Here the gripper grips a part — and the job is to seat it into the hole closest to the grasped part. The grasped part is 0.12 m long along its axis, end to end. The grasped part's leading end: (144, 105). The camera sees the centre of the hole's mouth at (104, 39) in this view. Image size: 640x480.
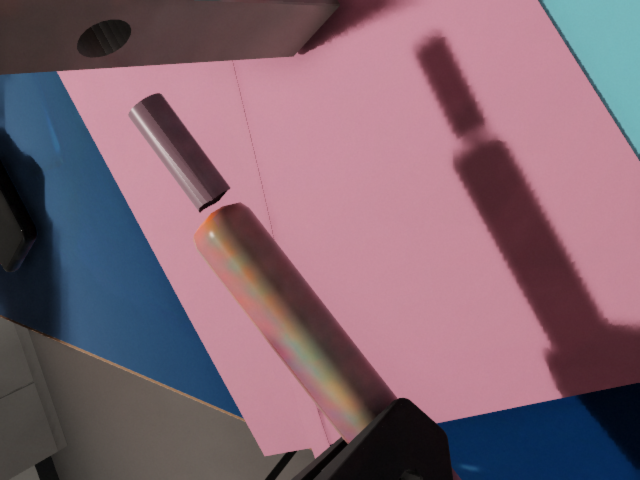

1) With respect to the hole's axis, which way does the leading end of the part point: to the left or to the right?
left
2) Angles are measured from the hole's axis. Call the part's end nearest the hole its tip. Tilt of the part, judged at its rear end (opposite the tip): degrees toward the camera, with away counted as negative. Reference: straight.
-4.5°
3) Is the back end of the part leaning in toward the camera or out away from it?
away
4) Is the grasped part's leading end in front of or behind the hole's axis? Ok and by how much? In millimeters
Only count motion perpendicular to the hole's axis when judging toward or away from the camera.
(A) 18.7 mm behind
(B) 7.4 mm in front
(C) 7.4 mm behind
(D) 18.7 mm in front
C
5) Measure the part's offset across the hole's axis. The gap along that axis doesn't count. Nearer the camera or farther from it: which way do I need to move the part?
Nearer the camera.
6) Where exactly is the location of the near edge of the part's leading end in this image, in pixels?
(141, 98)
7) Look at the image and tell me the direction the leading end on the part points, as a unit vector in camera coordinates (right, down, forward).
[-0.61, -0.79, -0.01]
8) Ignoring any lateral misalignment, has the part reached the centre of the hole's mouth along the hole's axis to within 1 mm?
no
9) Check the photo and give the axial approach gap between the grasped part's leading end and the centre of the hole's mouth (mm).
13.5 mm
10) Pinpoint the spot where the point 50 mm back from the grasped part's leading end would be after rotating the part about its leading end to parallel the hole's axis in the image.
(254, 302)
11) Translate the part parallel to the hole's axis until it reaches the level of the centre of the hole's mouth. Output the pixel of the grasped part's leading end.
(116, 54)
